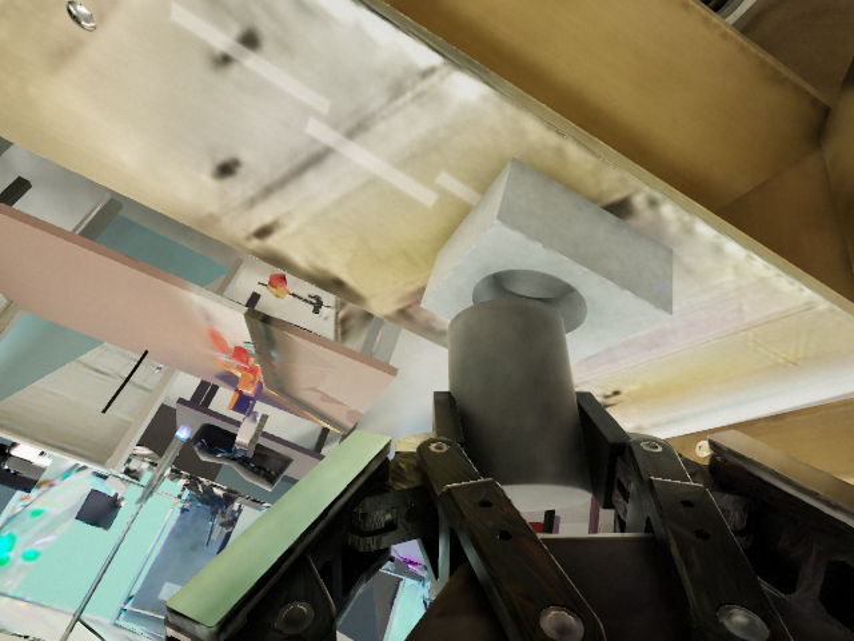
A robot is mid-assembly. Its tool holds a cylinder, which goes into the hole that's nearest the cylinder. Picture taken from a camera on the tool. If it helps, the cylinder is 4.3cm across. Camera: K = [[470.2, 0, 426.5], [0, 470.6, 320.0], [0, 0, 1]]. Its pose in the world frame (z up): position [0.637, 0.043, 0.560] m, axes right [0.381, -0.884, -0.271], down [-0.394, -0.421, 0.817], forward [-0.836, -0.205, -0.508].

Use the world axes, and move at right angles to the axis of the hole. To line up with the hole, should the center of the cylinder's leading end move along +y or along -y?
-y
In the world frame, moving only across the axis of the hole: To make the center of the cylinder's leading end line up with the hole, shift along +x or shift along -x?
+x
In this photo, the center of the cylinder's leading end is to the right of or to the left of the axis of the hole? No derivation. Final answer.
Left
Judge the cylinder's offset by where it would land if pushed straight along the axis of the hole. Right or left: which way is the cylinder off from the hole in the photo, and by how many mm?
Left, 6.7 mm
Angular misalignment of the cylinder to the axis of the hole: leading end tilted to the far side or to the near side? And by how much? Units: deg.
1 degree to the near side
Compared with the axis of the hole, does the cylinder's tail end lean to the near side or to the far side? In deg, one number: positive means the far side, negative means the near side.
1
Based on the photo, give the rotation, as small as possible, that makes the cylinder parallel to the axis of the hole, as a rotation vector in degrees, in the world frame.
[-14, -6, 0]
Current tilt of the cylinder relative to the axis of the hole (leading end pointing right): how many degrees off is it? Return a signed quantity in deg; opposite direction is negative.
-15
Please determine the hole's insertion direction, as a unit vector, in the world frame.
[0.00, 0.00, -1.00]
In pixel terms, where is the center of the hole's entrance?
[527, 306]
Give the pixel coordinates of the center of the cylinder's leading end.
[504, 328]
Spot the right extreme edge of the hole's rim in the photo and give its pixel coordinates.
[585, 318]
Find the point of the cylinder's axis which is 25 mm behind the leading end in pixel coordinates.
[510, 390]
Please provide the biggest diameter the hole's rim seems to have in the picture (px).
116
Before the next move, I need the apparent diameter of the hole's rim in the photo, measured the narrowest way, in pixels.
66
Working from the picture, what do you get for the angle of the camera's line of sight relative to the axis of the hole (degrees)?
55
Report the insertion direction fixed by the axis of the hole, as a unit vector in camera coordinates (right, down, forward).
[0.27, -0.82, 0.51]
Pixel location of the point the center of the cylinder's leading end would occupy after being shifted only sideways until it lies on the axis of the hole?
[522, 331]
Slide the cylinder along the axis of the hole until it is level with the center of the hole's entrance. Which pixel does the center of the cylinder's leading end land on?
[509, 304]
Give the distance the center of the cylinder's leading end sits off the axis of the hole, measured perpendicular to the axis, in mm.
6.8
